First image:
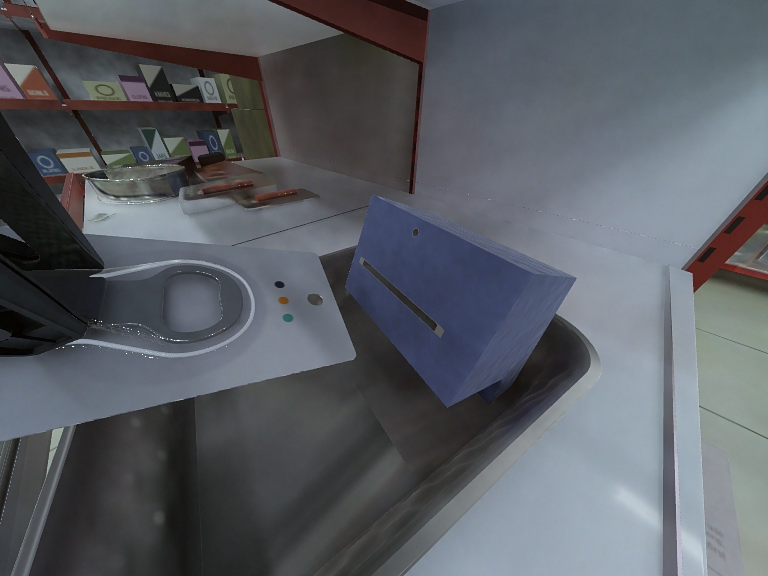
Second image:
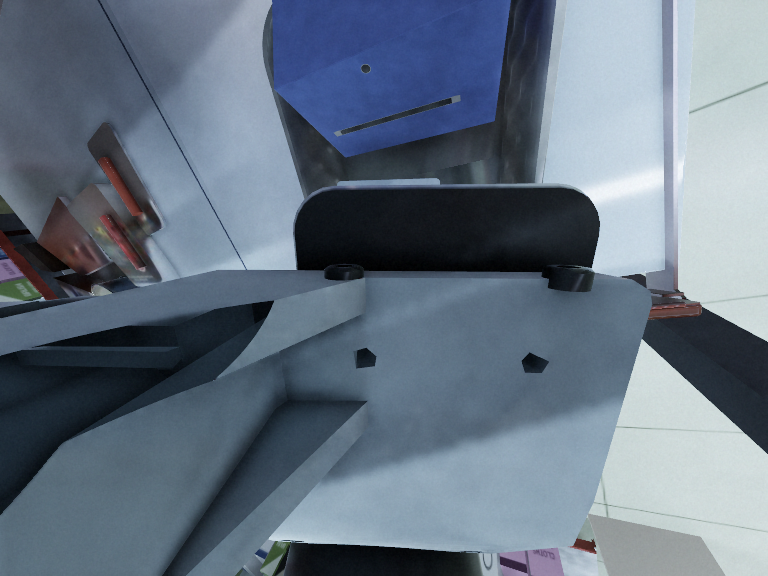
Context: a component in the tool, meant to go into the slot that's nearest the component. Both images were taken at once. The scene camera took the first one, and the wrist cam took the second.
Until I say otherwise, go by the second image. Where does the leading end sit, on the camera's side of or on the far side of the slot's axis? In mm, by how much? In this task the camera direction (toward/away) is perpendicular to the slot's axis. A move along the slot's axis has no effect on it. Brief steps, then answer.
The second image: leading end at (387, 179), slot at (390, 118)
The first image: leading end at (334, 298), slot at (393, 289)
Let g be the gap along the axis, d the offset away from the second image's camera, and s the offset to the right in the second image
s ≈ -2.2 mm
In the second image it looks 34.3 mm out along the axis: 0.82 g + 0.58 d = 34.3
In the first image it looks 4.9 mm across the axis (down is positive): 0.62 d + 0.78 s = 4.9
Solving: g = 34.3 mm, d = 10.7 mm
Answer: 10.7 mm to the far side
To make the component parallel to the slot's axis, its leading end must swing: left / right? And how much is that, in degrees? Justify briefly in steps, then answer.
Leading end at (387, 179)
10 mm back along its center line: (388, 194)
If it were straight, that would be at (388, 194)
The difference has a component of 0.1 px right
At about 1.43 px/mm, that's 0.1 / 1.43 = 0.1 mm
Its tail end leans asin(0.1 / 10) = 1° that way, so its leading end points left
Answer: 1 degree right
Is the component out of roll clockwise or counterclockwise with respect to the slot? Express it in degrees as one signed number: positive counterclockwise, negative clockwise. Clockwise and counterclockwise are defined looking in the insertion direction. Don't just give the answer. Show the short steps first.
Across its leading end, its midline runs from (337, 181) to (439, 178)
Matched to the slot, that would run from (344, 188) to (439, 170)
So it's rolled about 19° clockwise
Answer: -19
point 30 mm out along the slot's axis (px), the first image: (350, 289)
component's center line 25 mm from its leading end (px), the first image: (287, 300)
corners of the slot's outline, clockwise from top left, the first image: (364, 259), (437, 324), (434, 331), (362, 264)
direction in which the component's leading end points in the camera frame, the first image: [0.78, -0.01, 0.63]
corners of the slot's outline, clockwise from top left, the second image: (339, 130), (451, 97), (452, 103), (342, 134)
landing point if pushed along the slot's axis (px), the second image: (387, 129)
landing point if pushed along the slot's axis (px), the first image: (383, 297)
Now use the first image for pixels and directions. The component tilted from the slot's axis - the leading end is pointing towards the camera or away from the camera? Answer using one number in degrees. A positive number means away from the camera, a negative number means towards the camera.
0
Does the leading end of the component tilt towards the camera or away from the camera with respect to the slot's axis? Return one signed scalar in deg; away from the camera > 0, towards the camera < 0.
0
